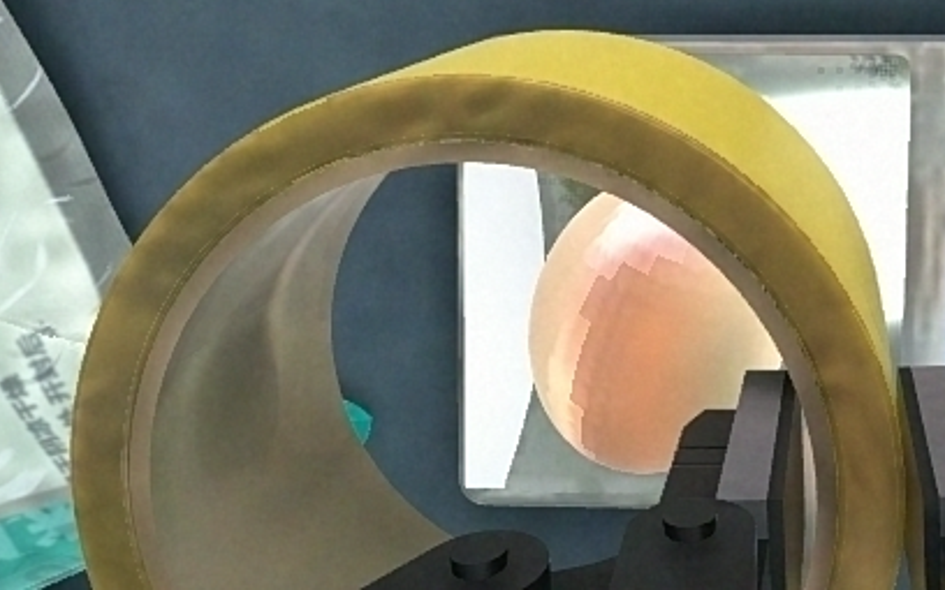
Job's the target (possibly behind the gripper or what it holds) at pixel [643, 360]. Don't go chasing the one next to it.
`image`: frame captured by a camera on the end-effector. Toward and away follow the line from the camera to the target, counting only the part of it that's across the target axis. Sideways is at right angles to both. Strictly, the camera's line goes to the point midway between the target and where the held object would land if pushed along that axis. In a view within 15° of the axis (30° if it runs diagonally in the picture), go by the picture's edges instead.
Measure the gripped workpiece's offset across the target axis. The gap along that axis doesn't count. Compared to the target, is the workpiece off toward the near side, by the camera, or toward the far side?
Toward the near side, 2.8 mm.
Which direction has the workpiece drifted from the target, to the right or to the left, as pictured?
It has drifted to the left.
